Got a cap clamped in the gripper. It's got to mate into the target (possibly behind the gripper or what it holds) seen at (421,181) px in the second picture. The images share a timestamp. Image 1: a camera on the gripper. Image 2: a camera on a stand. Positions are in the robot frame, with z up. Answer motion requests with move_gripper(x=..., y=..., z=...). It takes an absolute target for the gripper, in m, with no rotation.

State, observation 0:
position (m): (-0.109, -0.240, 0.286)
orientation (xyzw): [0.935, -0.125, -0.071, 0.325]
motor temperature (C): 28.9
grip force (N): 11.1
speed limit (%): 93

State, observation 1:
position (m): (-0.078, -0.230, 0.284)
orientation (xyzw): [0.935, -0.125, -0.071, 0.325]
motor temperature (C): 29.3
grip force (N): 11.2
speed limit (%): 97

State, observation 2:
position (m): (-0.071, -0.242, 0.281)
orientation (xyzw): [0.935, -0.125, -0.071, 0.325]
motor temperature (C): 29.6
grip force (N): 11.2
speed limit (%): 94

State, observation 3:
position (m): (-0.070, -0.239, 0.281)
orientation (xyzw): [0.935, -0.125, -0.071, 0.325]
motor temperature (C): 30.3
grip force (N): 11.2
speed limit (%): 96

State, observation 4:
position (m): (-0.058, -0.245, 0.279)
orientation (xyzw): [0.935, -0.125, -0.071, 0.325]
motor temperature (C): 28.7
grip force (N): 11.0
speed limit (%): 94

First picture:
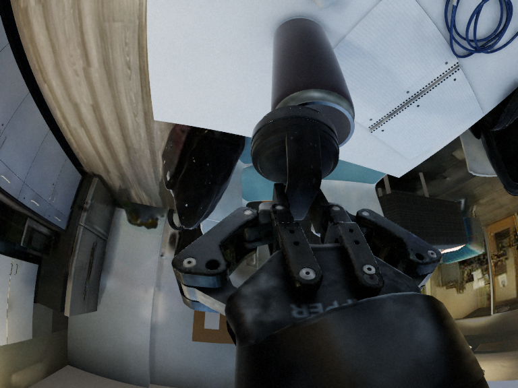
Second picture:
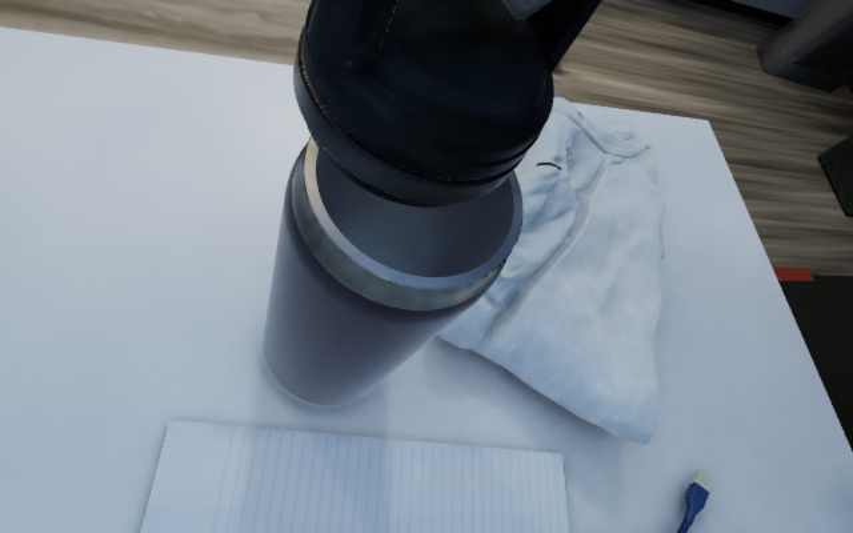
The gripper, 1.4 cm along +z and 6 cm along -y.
move_gripper(x=-0.058, y=-0.305, z=0.293)

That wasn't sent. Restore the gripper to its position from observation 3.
move_gripper(x=-0.070, y=-0.239, z=0.281)
